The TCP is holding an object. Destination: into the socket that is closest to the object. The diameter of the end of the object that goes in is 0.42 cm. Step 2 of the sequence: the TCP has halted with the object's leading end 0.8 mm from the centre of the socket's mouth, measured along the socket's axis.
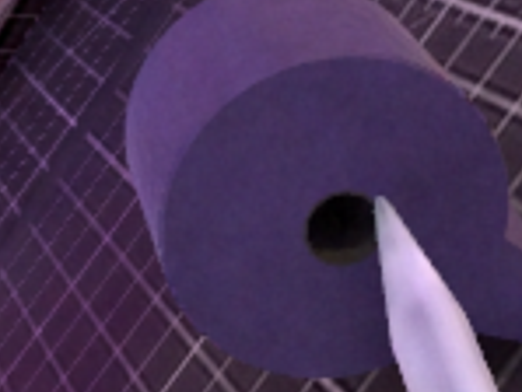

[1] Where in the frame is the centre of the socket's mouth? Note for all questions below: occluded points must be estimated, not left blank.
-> [344, 229]
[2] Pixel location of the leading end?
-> [379, 199]
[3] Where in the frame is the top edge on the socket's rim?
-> [340, 194]
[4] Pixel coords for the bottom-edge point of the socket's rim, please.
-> [348, 263]
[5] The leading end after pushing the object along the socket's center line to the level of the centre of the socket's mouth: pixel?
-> [376, 196]
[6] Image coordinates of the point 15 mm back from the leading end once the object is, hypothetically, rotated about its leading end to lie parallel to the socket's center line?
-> [432, 280]
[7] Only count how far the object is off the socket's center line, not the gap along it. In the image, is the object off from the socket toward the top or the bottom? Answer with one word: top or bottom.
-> top
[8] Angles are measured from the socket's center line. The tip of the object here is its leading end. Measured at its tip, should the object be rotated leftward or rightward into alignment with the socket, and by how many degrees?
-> Leftward, 4°
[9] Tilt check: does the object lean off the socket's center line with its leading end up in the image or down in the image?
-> up
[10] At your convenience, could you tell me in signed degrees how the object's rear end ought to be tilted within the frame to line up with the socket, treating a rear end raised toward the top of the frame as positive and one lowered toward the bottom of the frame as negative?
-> +8°
